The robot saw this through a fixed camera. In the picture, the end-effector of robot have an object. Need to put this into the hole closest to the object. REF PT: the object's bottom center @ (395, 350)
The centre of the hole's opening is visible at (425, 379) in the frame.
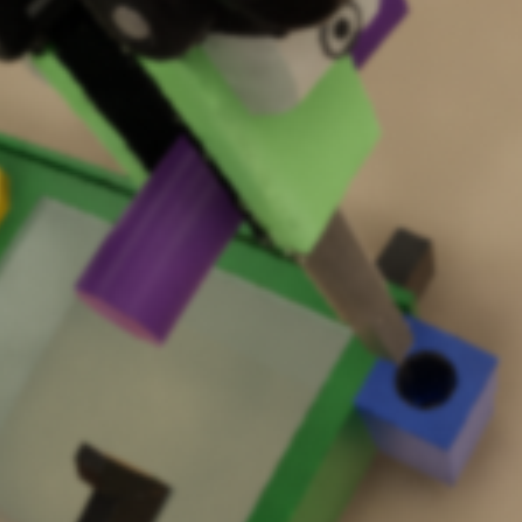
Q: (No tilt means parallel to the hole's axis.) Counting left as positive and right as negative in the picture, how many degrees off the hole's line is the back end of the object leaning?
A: 10°
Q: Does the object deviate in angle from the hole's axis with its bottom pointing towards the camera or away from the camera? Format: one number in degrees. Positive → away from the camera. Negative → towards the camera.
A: -9
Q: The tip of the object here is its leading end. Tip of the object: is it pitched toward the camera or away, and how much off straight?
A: Toward, 9°
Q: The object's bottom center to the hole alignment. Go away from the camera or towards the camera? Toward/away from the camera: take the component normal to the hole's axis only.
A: Towards
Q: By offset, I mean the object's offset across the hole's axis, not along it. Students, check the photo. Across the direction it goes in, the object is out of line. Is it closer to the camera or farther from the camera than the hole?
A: Farther
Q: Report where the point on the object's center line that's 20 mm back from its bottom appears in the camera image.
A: (367, 307)
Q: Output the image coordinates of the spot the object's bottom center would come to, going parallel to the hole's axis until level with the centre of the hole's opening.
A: (402, 376)
